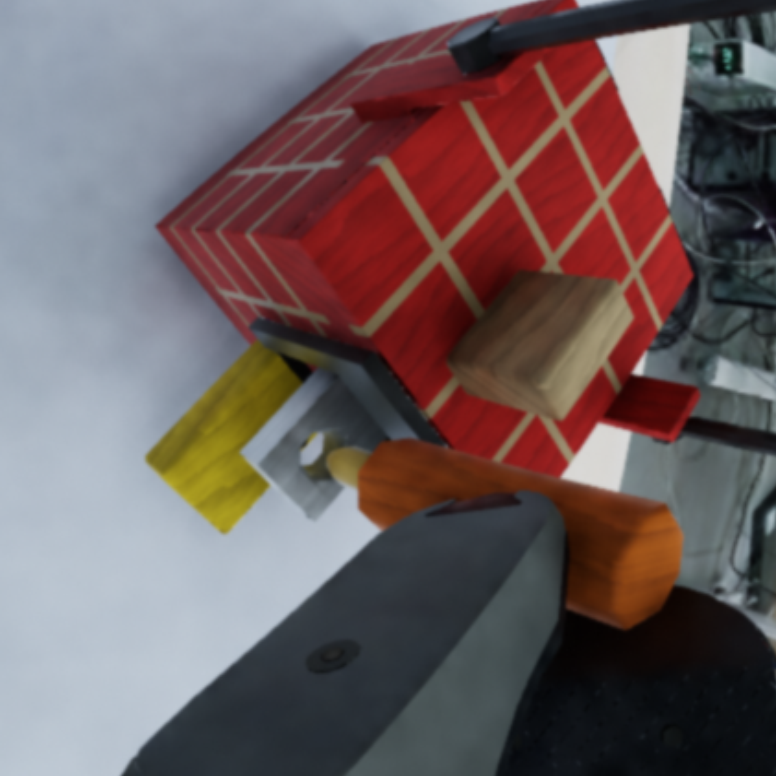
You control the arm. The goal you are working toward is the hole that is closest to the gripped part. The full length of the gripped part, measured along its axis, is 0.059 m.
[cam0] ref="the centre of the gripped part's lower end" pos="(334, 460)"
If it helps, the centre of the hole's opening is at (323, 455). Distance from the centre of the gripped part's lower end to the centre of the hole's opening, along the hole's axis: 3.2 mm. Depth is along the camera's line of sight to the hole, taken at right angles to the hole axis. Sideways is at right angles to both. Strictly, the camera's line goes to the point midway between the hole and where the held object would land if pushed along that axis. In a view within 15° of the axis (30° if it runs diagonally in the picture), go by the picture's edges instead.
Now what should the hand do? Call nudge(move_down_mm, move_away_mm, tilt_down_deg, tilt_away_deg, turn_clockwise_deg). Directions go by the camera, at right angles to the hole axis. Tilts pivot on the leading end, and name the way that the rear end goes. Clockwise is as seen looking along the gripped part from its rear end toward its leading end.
nudge(0.2, -0.1, 4, 1, 0)
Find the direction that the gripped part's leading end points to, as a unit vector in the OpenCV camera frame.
[-0.66, 0.00, 0.75]
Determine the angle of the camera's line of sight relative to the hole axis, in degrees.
36°
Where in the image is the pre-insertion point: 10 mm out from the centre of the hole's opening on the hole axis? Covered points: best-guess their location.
(356, 473)
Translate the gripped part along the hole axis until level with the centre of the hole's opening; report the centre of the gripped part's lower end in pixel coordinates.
(323, 454)
